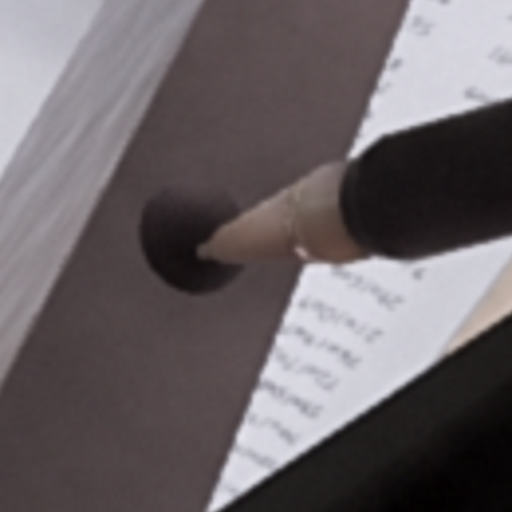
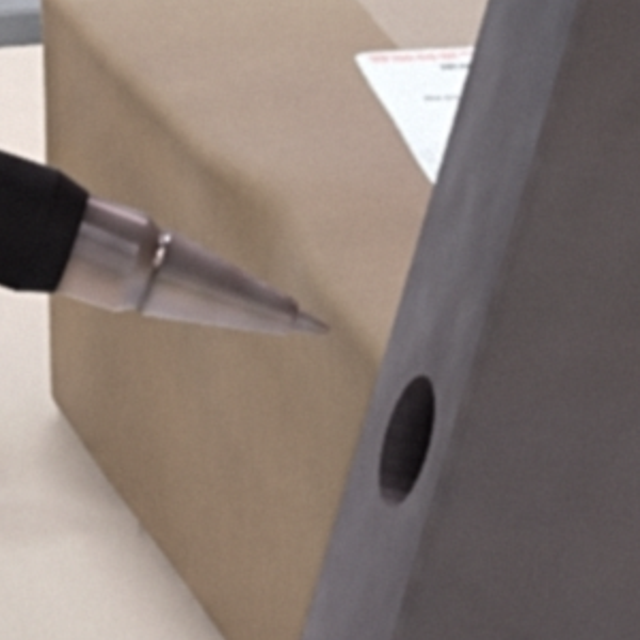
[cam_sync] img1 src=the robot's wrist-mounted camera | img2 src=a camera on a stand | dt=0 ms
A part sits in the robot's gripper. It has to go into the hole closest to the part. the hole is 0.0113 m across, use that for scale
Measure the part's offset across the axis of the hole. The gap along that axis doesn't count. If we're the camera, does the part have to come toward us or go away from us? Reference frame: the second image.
away from us

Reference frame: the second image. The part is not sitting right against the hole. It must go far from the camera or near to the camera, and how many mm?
Far from the camera, by 3 mm.

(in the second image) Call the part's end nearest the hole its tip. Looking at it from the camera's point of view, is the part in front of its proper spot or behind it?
front

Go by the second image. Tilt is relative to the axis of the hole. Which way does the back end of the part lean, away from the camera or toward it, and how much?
Away from the camera, 12 degrees.

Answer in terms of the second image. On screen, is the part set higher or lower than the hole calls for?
higher

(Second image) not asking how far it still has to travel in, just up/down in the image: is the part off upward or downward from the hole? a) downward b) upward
b

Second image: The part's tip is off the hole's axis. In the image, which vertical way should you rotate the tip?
Up

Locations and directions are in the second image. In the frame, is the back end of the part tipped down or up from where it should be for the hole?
up

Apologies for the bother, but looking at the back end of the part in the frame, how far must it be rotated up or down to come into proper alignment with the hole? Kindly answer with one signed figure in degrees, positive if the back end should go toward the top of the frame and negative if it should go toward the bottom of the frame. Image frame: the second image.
-4°
